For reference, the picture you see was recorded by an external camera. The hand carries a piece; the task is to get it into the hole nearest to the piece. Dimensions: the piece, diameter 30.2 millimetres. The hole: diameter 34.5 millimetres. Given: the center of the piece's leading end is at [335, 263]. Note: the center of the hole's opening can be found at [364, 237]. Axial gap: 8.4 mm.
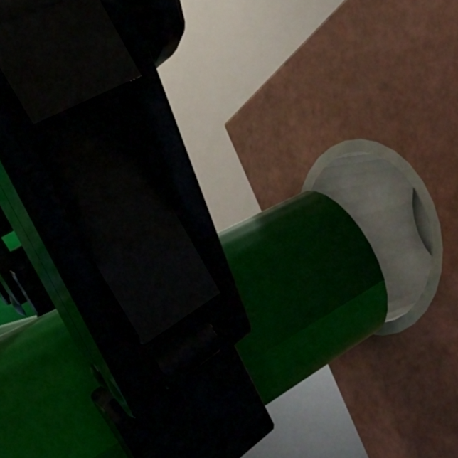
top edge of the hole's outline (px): [342, 154]
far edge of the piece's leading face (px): [300, 268]
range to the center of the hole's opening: 15.3 cm
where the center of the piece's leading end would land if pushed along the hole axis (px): [365, 254]
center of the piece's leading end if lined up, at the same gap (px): [334, 245]
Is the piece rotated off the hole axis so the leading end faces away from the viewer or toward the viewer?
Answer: toward
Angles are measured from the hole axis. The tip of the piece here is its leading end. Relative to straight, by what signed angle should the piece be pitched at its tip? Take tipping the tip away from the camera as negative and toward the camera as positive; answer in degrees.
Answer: -15°
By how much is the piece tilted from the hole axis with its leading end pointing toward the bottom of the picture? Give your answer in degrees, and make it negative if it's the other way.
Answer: -12
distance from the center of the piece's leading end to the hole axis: 3.5 mm
